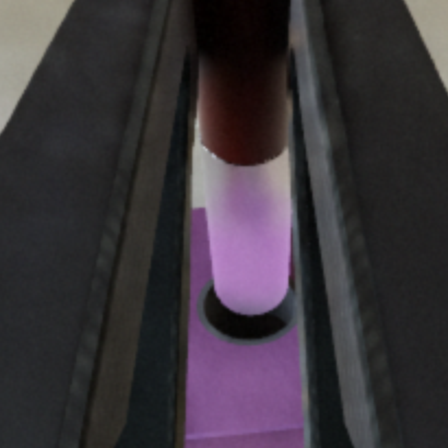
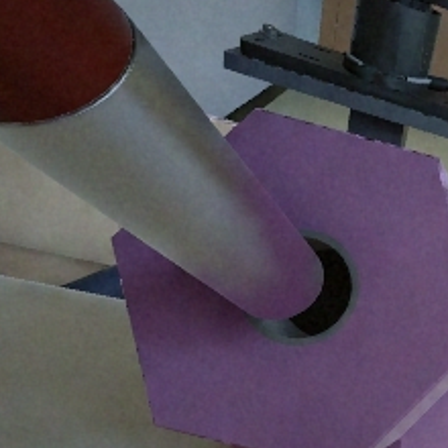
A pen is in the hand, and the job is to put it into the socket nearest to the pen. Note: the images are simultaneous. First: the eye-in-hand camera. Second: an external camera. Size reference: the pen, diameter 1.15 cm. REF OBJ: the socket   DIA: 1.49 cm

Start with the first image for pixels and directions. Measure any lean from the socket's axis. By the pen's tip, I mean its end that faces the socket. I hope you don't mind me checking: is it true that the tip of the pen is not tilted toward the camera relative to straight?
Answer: Yes
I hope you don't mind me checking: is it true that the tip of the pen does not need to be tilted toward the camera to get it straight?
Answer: No
